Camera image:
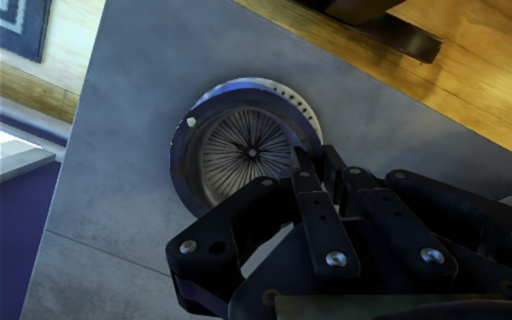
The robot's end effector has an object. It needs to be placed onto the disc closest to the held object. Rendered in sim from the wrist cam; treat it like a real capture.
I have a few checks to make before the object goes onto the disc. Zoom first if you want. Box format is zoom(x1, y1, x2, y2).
zoom(90, 20, 380, 310)
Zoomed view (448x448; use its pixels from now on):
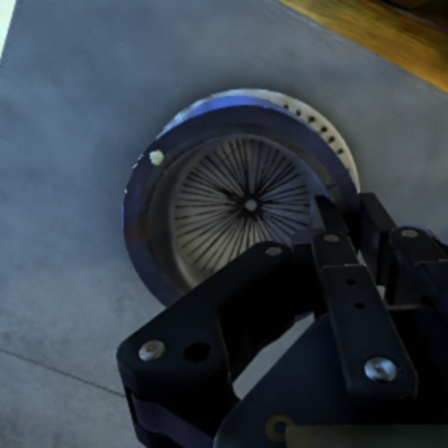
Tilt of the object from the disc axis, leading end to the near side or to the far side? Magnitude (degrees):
2.0° to the near side
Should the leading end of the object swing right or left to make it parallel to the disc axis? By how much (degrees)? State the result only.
0.9° left
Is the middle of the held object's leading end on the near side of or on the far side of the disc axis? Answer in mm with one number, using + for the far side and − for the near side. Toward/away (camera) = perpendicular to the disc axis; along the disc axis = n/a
-0.3
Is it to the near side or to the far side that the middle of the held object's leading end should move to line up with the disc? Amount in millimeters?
0.3 mm to the far side
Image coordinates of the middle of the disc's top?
[249, 204]
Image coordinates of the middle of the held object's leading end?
[243, 208]
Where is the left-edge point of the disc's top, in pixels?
[138, 194]
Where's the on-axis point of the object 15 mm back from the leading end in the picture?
[241, 220]
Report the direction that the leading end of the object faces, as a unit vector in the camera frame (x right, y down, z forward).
[0.02, -0.34, 0.94]
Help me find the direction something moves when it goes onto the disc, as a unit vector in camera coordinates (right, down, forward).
[0.00, -0.30, 0.95]
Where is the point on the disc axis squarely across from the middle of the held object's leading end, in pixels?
[249, 209]
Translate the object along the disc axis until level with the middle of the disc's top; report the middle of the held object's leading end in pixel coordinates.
[243, 203]
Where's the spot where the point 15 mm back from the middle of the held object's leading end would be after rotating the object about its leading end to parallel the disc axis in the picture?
[241, 218]
